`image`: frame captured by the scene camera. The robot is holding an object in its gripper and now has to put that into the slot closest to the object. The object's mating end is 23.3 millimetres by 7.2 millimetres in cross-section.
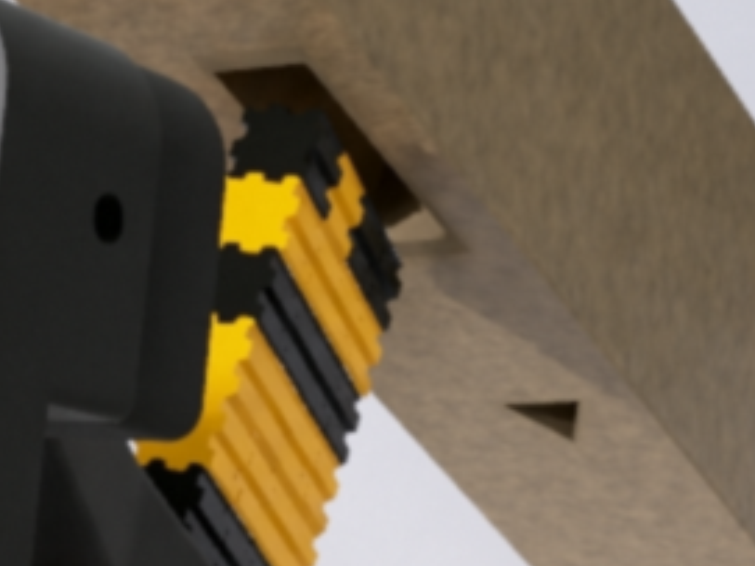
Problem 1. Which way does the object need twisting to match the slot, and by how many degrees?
Counterclockwise, 13.0°
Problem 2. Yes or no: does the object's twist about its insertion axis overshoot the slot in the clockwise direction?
Yes
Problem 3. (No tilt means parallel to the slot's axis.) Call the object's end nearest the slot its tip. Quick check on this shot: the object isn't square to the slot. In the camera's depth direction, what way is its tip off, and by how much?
Toward the camera, 2.3°
